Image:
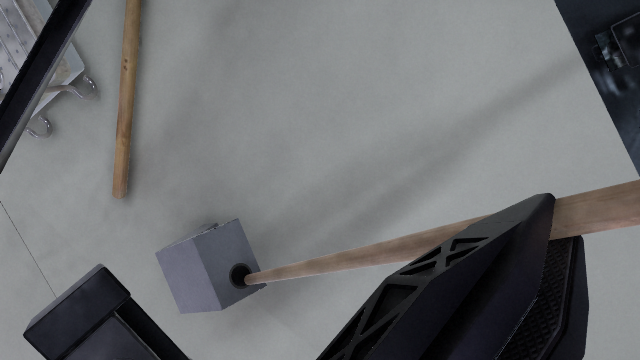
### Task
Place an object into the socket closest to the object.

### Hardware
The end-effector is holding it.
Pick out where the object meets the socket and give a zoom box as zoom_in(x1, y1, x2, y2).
zoom_in(180, 230, 280, 330)
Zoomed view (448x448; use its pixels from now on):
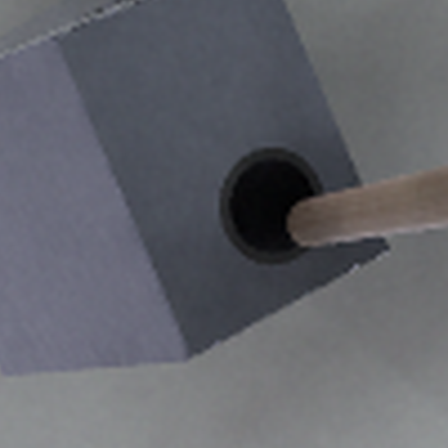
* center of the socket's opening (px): (273, 205)
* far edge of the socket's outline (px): (315, 197)
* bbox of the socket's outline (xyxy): [230, 158, 315, 253]
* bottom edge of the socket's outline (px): (280, 252)
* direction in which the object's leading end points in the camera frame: [-0.55, 0.24, 0.80]
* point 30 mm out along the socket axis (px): (408, 178)
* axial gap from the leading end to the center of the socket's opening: 3.5 mm
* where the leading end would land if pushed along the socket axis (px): (292, 225)
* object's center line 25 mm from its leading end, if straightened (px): (421, 202)
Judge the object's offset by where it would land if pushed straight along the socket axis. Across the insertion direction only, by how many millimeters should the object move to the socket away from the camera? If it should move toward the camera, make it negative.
-1.8 mm
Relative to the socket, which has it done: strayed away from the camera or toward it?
away
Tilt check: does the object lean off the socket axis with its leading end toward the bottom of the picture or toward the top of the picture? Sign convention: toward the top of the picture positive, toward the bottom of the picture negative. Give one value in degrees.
0
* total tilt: 1°
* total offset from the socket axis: 3.0 mm
